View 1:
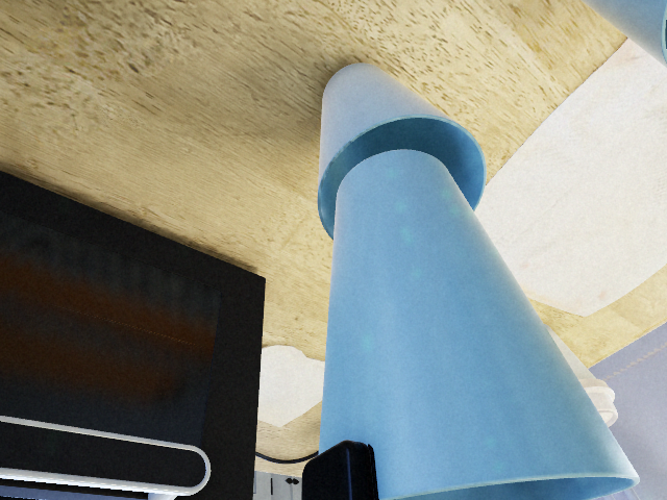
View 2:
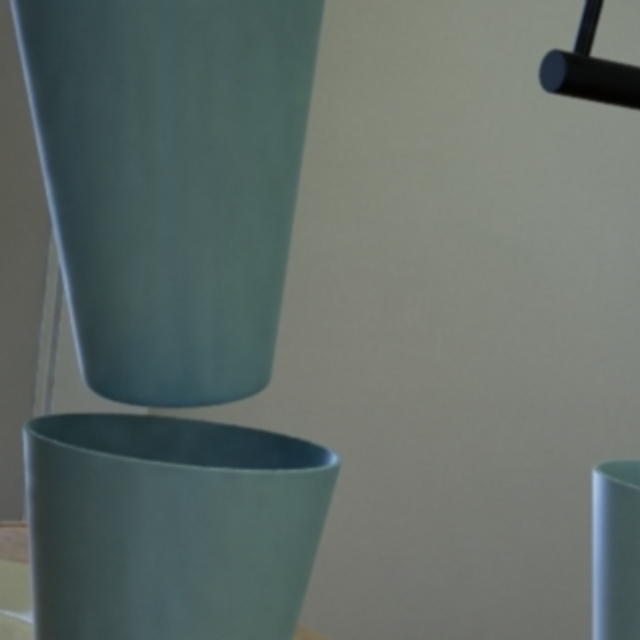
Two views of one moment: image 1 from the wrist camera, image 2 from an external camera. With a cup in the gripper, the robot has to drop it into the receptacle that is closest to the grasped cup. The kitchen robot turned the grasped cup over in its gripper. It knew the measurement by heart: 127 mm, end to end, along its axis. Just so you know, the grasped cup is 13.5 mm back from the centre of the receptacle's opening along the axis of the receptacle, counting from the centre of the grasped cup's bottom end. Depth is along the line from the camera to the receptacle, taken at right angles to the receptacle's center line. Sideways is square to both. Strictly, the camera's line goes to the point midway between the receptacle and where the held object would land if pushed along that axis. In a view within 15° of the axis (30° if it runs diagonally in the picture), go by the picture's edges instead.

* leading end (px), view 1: (392, 192)
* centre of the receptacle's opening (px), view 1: (402, 197)
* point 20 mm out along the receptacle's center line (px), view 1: (413, 220)
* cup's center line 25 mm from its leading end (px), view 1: (402, 233)
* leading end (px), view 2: (178, 384)
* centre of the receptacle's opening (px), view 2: (186, 440)
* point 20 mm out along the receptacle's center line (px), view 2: (193, 370)
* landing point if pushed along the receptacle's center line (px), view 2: (173, 430)
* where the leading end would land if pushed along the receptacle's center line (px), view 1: (385, 176)
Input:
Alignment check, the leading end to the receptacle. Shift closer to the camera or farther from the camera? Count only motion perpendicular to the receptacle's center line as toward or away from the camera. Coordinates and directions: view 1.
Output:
farther
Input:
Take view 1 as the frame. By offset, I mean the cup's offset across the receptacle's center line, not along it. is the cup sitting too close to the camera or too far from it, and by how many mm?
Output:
too close to the camera, 15.7 mm
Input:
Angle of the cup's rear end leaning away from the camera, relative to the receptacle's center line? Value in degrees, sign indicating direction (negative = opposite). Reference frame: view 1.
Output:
9
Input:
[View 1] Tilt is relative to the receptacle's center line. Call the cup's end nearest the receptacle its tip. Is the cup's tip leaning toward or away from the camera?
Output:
It's leaning toward the camera.
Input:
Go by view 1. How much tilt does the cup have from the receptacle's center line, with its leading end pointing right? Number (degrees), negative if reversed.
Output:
7
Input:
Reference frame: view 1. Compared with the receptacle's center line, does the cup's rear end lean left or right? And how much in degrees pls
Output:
7° left
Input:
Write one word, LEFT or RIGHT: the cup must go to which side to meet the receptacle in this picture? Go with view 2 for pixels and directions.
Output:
RIGHT
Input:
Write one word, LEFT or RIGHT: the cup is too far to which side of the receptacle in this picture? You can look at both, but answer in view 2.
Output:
LEFT
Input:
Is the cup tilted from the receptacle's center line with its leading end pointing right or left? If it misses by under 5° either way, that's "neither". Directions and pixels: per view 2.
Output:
right
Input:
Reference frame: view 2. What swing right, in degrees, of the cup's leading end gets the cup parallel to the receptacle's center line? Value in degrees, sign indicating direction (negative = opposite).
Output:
-7
